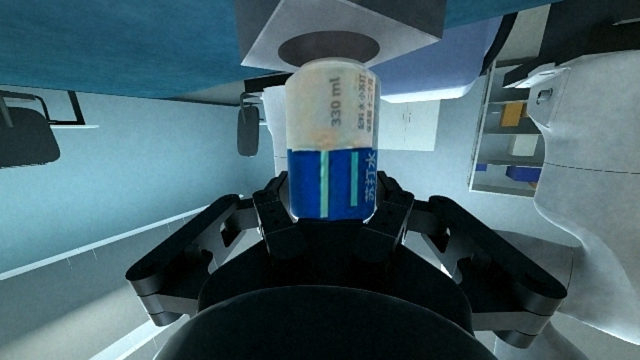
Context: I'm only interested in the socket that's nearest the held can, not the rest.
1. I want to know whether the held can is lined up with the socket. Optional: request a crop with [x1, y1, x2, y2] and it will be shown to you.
[190, 0, 450, 260]
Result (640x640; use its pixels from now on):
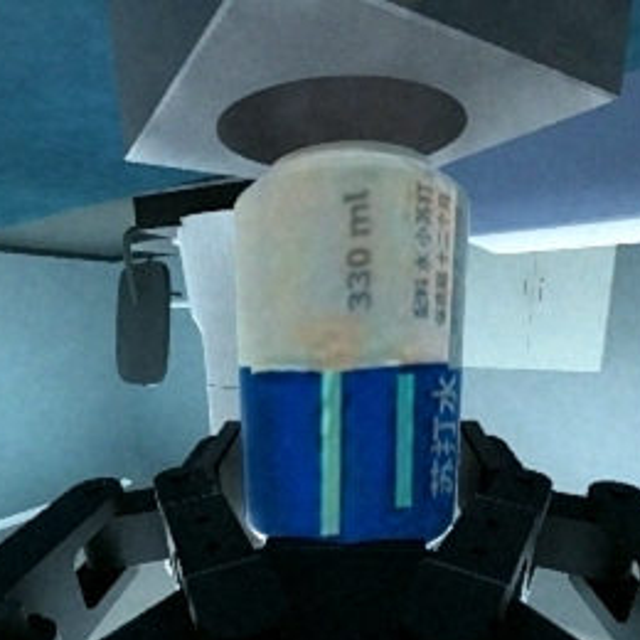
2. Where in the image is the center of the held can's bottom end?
(350,178)
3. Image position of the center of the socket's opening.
(340,135)
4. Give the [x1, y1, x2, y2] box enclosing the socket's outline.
[216, 75, 467, 172]
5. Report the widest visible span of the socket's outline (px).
252 px
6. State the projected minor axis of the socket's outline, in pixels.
96 px
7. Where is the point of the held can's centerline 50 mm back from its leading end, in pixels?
(349,357)
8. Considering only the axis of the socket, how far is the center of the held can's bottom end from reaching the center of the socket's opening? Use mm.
10.3 mm
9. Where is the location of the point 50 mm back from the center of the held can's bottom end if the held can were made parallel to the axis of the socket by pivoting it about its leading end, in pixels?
(350,356)
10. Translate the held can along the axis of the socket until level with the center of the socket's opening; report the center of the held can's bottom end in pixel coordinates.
(350,137)
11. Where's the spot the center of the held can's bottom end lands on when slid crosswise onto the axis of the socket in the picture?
(340,177)
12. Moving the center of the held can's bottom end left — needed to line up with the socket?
yes
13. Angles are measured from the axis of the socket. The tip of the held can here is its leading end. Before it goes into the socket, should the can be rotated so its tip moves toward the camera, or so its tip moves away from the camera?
It should be rotated so its tip moves toward the camera.
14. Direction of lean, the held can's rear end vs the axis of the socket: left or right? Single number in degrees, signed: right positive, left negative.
-1
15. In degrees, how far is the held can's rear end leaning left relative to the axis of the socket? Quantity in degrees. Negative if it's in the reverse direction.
1
